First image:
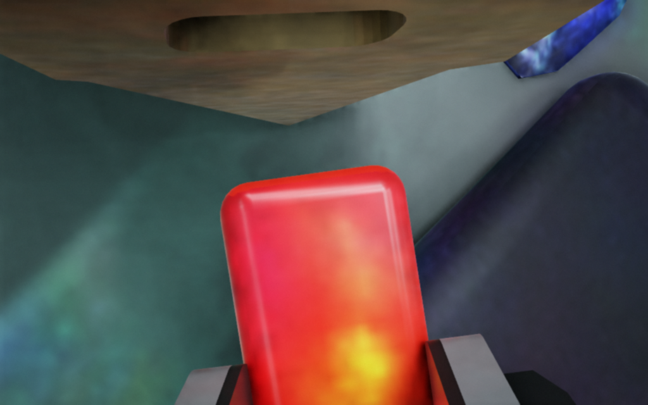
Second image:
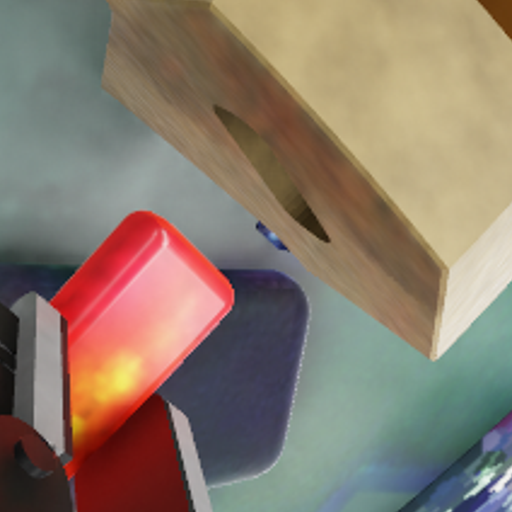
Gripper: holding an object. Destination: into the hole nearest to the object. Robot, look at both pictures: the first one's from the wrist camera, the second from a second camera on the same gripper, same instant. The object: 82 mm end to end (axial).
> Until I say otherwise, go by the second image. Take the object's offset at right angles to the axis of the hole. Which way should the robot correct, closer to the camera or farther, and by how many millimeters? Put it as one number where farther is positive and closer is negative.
-4 mm
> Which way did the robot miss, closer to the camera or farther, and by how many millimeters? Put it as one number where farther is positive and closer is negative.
+4 mm
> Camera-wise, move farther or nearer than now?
Nearer
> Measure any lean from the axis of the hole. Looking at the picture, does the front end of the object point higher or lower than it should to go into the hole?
higher
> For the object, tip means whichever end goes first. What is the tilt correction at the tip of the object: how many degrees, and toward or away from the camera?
3° away from the camera
